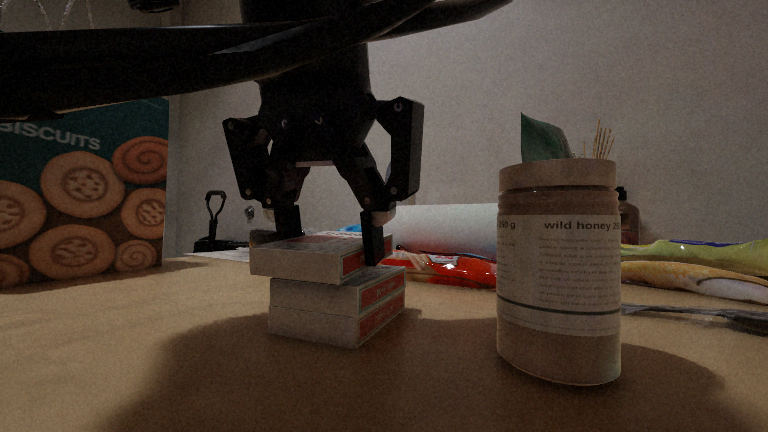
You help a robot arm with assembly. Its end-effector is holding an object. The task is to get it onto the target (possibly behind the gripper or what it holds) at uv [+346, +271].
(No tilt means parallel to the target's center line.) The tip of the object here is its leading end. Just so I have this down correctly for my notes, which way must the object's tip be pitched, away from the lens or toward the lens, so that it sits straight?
Toward

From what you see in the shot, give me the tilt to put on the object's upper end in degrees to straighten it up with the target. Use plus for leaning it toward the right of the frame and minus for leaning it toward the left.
2°

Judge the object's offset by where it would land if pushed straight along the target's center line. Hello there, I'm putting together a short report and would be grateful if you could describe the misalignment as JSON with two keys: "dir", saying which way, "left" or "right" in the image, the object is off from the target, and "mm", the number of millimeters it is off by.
{"dir": "left", "mm": 11.6}

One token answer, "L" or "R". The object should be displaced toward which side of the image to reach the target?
R
